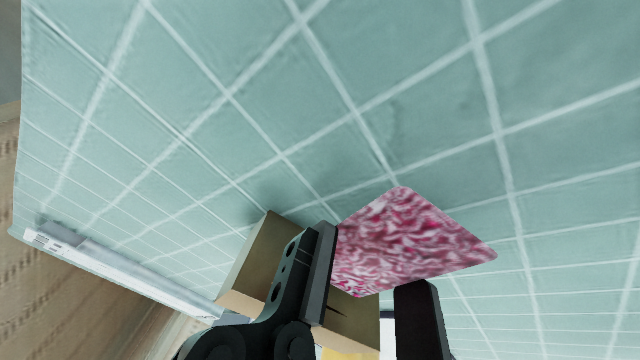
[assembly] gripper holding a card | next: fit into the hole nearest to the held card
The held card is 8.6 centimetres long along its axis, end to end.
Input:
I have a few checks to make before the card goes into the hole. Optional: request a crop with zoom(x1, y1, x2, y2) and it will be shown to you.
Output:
zoom(240, 20, 580, 360)
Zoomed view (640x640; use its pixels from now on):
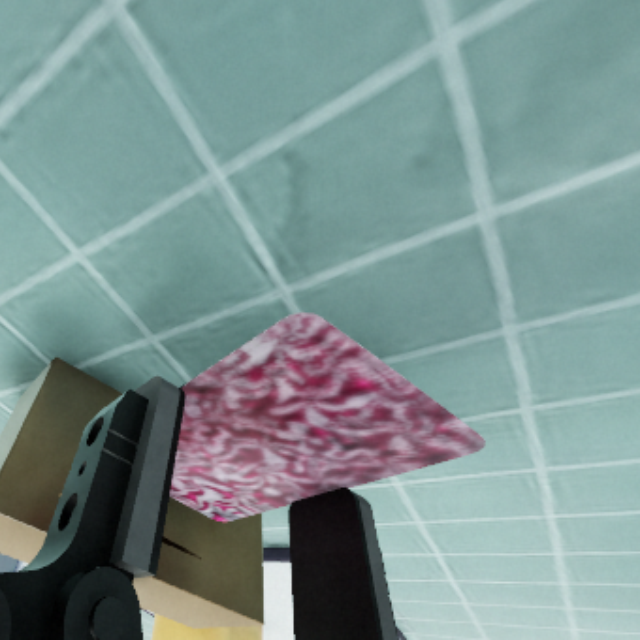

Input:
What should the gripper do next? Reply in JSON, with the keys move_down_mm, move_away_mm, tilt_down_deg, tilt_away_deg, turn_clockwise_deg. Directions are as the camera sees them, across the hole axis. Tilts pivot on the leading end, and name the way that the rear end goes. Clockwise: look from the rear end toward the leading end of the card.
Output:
{"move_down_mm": 8.1, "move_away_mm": -2.1, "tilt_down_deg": -1, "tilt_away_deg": 0, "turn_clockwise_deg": 0}

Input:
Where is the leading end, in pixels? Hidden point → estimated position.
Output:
(154, 489)

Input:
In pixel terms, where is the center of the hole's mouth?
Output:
(134, 526)

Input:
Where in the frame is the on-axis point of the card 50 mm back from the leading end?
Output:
(267, 441)

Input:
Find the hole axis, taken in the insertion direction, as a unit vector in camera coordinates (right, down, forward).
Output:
[-0.55, 0.55, 0.63]

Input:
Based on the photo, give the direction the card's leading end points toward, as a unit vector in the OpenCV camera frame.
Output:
[-0.56, 0.54, 0.63]

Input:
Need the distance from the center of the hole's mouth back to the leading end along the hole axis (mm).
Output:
14.2 mm

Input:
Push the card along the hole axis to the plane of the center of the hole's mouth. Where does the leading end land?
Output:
(132, 499)

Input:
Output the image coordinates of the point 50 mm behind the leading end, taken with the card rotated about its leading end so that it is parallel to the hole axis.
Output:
(265, 440)
